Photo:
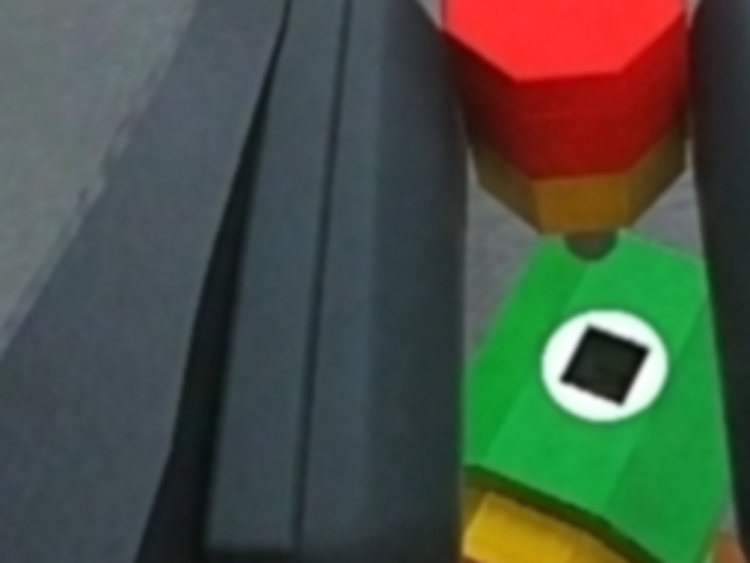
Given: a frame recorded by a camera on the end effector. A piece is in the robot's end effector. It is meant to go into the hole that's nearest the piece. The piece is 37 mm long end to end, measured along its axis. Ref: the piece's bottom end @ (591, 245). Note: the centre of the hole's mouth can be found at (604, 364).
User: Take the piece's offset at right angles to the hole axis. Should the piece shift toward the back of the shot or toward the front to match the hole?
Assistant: Toward the back

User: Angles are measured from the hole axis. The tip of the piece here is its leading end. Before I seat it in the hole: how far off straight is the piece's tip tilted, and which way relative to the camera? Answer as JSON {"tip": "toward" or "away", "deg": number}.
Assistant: {"tip": "away", "deg": 3.8}

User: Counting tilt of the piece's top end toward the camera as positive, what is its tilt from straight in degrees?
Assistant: 3.8°

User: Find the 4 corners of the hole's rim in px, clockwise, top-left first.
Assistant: (589, 327), (646, 349), (620, 401), (562, 378)

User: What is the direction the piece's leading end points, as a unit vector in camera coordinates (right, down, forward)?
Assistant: [0.08, 0.63, 0.77]

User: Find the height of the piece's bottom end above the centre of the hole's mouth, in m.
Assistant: 0.025 m

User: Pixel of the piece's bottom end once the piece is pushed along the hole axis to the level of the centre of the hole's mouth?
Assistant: (602, 371)
